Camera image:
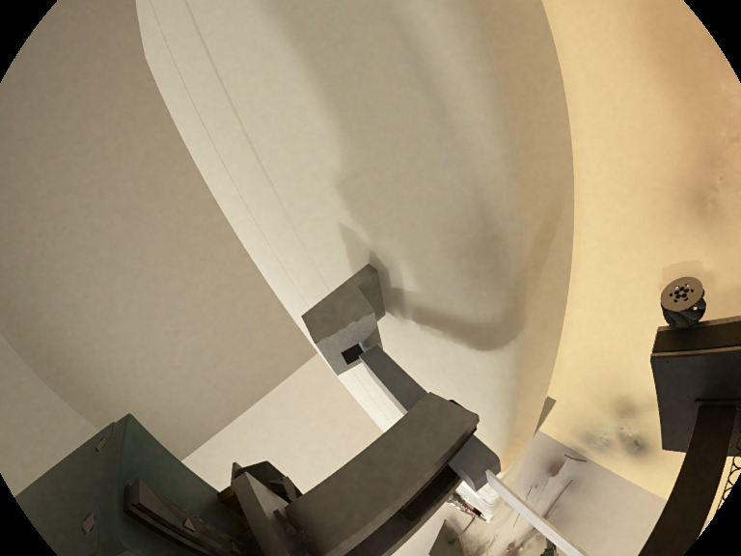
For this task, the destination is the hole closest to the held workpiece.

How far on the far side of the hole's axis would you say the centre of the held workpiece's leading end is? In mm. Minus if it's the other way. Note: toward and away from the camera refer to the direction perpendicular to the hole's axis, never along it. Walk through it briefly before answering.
Leading end at (370, 357), hole at (353, 354)
Gap along the axis ≈ 5.3 mm
Pushed straight in, it lands at (366, 350)
Its miss has a component of 3.8 px away from the camera
Scale that way ≈ 0.74 px/mm
Offset = 3.8 / 0.74 = 5.1 mm
Answer: 5.1
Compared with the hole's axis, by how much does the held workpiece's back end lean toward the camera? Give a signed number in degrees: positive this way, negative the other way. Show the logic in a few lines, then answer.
If it were straight, the held workpiece would be seen about 66° from end-on
It's seen about 38° from end-on
Its back end leans 66 - 38 = 28° toward the camera, so its leading end points away from the camera
Answer: 28
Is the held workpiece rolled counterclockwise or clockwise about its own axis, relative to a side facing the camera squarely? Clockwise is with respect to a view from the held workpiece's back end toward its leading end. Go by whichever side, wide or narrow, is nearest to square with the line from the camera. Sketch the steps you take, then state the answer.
Across its leading end, its midline runs from (362, 363) to (379, 352)
Square to the camera, that would run from (363, 364) to (378, 350)
So it's rolled about 11° clockwise
Answer: Clockwise
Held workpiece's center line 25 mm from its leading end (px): (391, 379)
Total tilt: 29°
